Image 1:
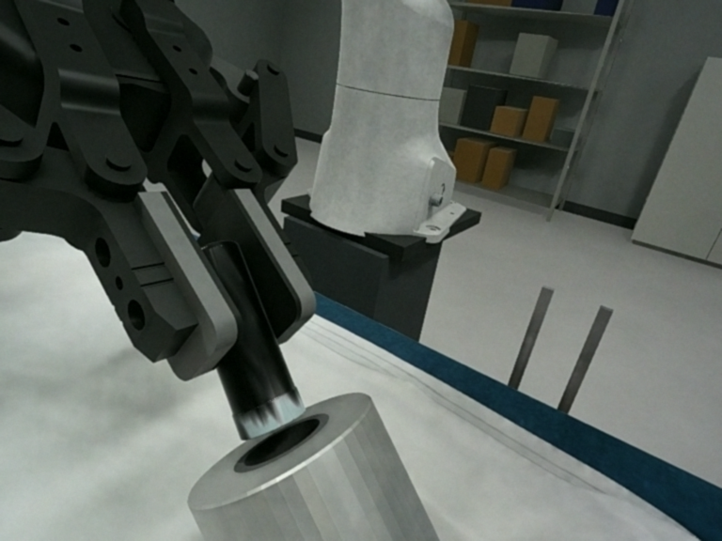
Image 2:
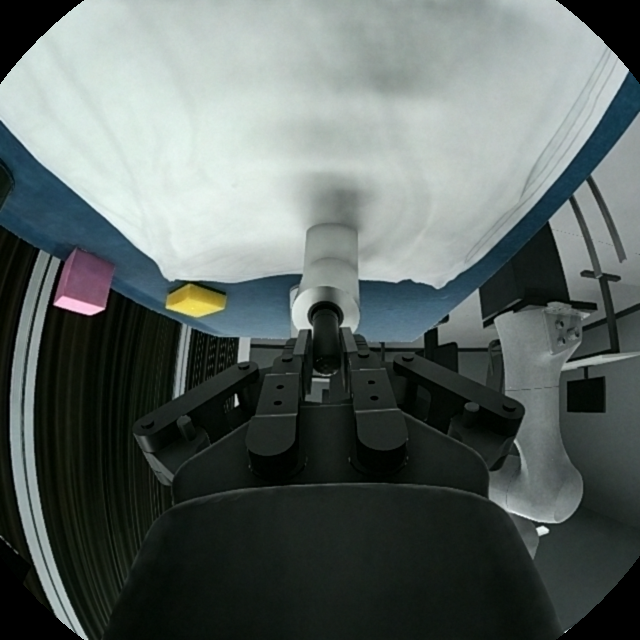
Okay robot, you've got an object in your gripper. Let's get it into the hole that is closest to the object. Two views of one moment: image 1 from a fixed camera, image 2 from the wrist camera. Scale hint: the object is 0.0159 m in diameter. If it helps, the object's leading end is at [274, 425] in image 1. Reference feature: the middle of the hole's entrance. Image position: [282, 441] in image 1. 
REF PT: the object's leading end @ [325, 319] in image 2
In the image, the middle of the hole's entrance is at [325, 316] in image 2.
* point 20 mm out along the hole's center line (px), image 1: [245, 363]
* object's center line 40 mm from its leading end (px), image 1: [214, 267]
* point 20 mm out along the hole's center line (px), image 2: [322, 334]
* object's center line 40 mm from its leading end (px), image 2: [326, 360]
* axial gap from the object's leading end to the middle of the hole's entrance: 4.1 mm
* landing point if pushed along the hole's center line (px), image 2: [325, 316]
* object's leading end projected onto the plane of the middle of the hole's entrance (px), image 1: [281, 440]
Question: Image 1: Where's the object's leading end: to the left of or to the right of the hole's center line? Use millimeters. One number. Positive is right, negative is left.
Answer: -0.1
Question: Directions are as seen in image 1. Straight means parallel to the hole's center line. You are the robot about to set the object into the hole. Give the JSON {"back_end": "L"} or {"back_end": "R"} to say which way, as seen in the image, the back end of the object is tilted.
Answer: {"back_end": "R"}
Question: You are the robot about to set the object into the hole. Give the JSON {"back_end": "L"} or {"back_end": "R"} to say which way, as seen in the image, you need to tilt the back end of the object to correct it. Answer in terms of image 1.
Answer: {"back_end": "L"}
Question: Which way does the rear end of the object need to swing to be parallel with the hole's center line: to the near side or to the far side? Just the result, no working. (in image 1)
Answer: near side
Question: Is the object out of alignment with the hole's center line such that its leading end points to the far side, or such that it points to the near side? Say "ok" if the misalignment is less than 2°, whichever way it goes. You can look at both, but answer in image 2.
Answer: ok
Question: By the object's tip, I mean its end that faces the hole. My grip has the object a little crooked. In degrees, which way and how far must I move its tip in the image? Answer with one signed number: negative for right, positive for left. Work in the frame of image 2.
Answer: -6°
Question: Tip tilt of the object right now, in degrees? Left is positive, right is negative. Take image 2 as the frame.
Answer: +6°
